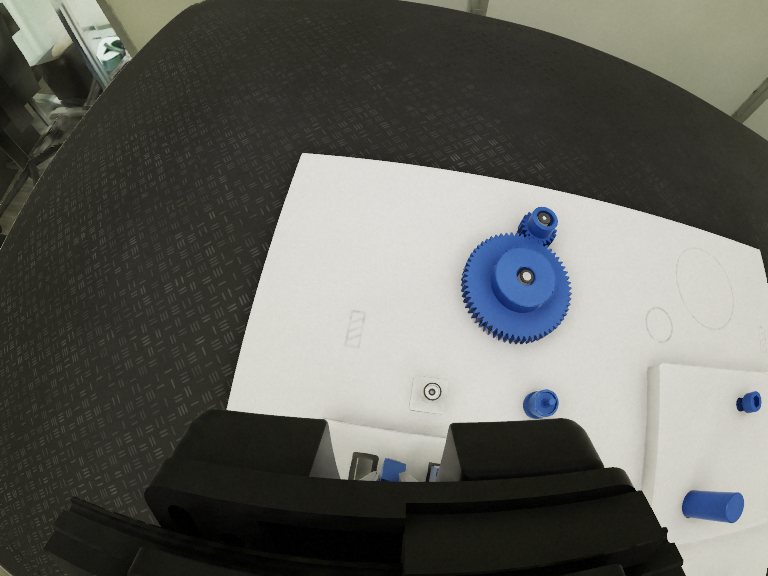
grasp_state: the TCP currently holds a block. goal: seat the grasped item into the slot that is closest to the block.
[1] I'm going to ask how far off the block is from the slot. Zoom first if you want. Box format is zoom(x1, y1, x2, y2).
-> zoom(320, 420, 450, 550)
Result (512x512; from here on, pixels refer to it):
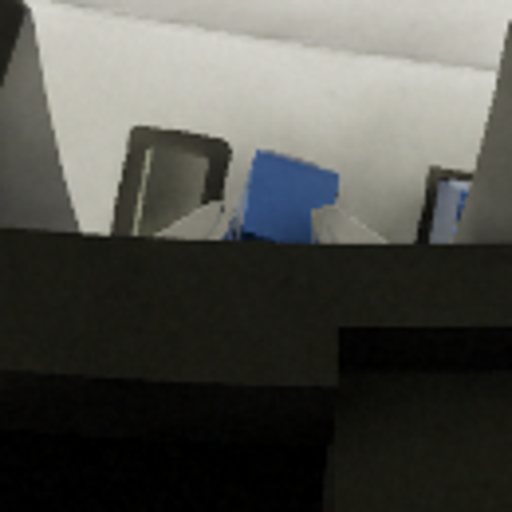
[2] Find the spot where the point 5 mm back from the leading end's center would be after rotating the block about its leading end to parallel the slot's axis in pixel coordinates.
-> [268, 232]
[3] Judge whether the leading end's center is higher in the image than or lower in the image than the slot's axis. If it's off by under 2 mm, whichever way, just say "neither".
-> neither
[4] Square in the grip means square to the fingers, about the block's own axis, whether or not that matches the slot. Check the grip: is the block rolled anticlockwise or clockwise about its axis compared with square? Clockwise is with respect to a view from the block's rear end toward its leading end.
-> Clockwise
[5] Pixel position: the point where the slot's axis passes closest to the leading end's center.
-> [163, 231]
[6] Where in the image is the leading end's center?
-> [268, 227]
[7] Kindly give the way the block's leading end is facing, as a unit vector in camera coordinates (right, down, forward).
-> [0.01, 0.25, 0.97]
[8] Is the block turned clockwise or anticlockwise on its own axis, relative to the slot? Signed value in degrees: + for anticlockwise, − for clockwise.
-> -8
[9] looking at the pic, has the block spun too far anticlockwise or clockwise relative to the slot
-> clockwise
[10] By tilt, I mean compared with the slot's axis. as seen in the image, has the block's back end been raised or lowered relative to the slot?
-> it's been lowered.
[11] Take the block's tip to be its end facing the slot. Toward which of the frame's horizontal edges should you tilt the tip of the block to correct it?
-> Toward the bottom edge
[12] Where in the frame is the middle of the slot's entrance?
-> [164, 230]
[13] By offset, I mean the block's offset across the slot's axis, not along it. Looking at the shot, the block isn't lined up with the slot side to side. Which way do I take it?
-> Left
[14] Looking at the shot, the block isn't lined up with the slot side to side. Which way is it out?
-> Right
